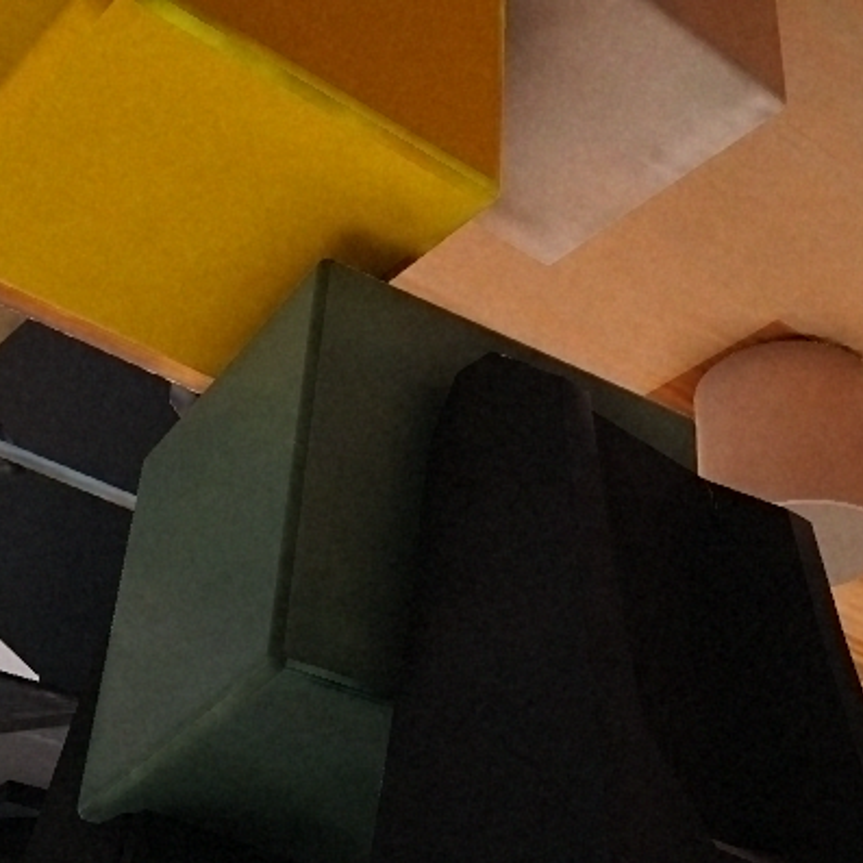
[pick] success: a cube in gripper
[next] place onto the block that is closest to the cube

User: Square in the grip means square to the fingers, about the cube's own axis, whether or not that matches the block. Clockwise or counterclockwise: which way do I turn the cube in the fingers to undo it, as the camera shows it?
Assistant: clockwise

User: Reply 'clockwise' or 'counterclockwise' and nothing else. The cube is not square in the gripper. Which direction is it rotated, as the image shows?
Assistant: counterclockwise

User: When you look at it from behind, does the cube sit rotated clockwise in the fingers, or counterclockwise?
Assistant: counterclockwise

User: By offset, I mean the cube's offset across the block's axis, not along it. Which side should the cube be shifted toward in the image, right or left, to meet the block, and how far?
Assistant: Right, 8.8 mm

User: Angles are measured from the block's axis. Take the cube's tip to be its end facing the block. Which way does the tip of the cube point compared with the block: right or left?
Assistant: Right

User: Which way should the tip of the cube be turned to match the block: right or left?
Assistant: Left

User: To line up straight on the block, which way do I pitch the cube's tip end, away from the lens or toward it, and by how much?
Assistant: Toward the lens, 2°

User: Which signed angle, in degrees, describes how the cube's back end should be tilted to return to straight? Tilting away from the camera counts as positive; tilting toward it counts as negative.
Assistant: +2°

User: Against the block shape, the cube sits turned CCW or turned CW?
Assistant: CCW

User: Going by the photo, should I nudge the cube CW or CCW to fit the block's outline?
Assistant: Nudge it 9° CW.

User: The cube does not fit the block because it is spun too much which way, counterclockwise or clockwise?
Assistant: counterclockwise
